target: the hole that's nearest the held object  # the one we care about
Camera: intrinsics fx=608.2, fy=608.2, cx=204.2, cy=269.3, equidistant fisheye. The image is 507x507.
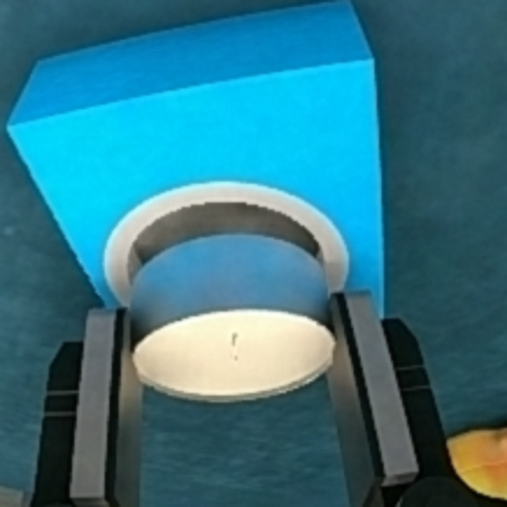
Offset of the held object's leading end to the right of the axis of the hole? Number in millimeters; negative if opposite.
0.6
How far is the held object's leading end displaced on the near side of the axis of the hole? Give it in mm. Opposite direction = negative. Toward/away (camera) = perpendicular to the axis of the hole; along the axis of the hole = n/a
-0.2
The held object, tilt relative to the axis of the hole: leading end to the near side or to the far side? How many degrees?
Near side, 7 degrees
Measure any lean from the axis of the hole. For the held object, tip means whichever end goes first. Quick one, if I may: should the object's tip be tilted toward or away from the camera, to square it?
Away
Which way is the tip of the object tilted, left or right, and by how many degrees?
Left, 4 degrees
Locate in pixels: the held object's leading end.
(228, 292)
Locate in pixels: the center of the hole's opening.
(226, 275)
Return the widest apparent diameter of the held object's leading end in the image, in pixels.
195 px
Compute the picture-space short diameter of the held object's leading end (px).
105 px
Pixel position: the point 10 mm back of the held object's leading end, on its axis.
(232, 337)
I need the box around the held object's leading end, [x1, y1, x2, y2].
[131, 232, 324, 338]
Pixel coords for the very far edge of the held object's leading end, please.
(227, 338)
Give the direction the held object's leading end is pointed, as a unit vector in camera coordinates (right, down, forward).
[-0.04, -0.82, 0.56]
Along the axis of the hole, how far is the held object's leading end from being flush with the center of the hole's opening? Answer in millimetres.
4.2 mm
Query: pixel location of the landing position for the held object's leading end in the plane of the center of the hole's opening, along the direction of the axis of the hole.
(228, 276)
